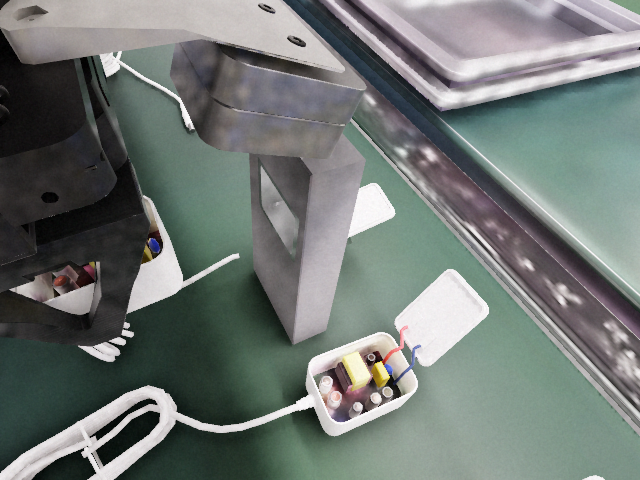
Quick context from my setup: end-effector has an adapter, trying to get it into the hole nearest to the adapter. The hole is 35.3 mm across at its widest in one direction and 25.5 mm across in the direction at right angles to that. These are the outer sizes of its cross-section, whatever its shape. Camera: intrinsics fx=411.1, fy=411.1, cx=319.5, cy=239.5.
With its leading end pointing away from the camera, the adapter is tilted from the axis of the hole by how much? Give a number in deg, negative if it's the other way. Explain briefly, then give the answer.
If it were straight, the adapter would be seen about 87° from end-on
It's seen about 94° from end-on
Its tail end leans 94 - 87 = 7° farther from the camera, so its leading end points closer to the camera
So: -7
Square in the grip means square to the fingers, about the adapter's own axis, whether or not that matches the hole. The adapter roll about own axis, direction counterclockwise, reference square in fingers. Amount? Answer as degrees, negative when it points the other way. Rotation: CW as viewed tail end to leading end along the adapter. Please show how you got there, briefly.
Across its leading end, its midline runs from x=160, y=215 to x=179, y=268
Square in the fingers, that would run from x=160, y=215 to x=179, y=268
So it's rolled about 0°
So: 0
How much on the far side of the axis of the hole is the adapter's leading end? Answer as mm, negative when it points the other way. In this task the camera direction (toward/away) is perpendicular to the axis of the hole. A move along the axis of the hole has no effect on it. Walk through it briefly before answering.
Leading end at x=169, y=240, hole at x=276, y=211
Gap along the axis ≈ 46.7 mm
Pushed straight in, it lands at x=280, y=207
Its miss has a component of 5.2 px closer to the camera
Scale that way ≈ 0.7 px/mm
Offset = 5.2 / 0.7 = 7.4 mm
So: -7.4
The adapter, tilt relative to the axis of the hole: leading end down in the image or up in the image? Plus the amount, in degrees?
Up, 4 degrees
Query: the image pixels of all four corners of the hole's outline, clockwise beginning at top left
x=260, y=164, x=295, y=218, x=292, y=257, x=261, y=205
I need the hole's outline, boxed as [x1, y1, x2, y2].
[260, 164, 295, 257]
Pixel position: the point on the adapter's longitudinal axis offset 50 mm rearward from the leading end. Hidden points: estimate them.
x=30, y=292
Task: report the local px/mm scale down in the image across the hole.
2.3
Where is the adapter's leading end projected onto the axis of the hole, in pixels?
x=169, y=243
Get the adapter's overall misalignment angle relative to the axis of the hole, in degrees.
8 degrees
